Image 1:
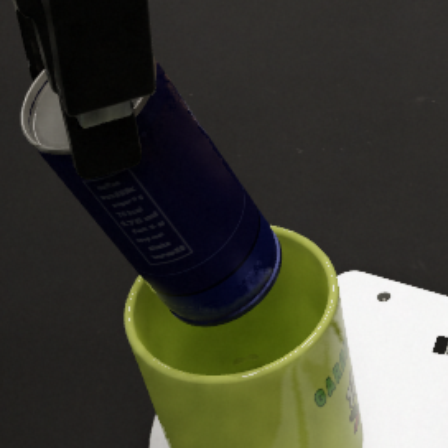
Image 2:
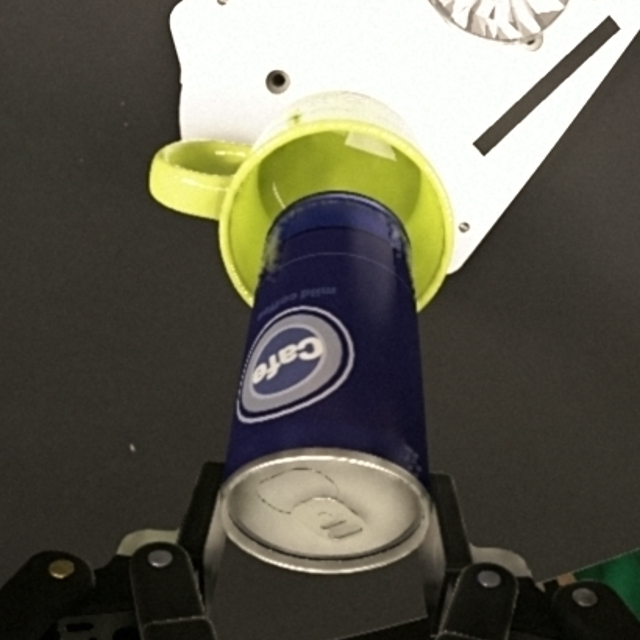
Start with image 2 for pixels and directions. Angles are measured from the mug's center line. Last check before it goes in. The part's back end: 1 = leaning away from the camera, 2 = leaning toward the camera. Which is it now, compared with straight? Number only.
1

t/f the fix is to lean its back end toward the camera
true

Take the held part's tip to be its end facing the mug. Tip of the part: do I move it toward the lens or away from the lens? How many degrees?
Away from the lens, 16°
